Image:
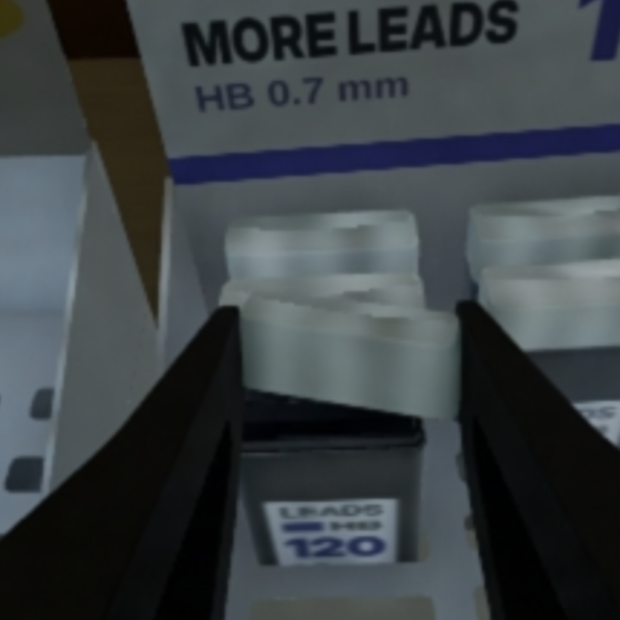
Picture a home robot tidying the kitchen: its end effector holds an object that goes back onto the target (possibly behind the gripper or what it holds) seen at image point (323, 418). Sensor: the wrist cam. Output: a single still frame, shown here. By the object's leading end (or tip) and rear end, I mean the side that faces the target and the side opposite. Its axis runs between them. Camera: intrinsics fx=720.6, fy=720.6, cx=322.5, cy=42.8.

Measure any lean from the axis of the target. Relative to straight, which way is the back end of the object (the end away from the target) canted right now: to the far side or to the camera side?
Far side
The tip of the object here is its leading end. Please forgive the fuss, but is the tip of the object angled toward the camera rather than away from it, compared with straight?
Yes
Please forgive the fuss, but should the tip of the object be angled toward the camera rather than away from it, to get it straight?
No
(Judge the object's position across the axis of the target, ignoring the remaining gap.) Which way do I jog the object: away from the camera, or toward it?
away
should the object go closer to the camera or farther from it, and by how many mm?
farther from the camera, 2 mm
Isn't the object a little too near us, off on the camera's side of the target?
Yes
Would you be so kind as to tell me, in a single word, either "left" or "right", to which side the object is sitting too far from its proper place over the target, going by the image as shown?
right
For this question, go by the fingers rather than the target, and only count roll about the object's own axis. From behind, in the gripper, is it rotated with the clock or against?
with
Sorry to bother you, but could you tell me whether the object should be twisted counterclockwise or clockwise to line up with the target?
Counterclockwise
